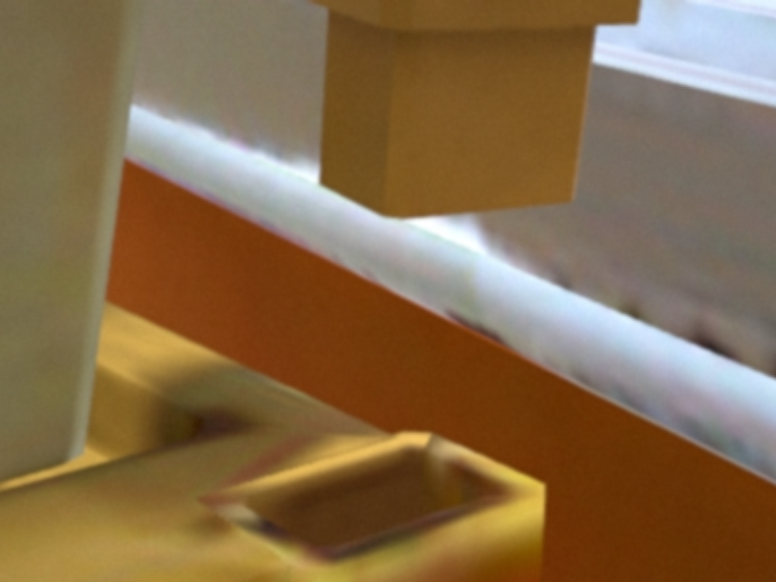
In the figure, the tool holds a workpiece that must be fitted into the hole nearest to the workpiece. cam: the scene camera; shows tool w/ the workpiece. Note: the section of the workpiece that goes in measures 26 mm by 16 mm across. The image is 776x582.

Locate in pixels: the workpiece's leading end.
(448, 191)
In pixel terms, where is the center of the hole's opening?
(371, 495)
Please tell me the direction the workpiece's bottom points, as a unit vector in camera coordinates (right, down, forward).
[-0.09, 0.88, 0.47]
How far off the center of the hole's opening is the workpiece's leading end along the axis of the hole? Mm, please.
33.9 mm
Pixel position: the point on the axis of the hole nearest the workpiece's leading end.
(371, 205)
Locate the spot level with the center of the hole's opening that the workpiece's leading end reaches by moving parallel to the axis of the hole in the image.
(442, 472)
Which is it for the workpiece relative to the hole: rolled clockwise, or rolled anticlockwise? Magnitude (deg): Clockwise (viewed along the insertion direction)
5° clockwise
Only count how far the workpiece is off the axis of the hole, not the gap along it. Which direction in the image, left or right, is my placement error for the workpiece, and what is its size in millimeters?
Right, 8.4 mm
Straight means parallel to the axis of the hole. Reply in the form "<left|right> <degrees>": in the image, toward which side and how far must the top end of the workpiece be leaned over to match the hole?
left 4
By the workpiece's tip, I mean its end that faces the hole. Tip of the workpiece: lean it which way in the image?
Right
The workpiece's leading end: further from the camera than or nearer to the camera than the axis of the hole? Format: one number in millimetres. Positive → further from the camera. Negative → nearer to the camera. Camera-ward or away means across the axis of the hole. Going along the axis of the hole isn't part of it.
+7.1
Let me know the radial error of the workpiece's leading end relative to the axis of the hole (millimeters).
11.0
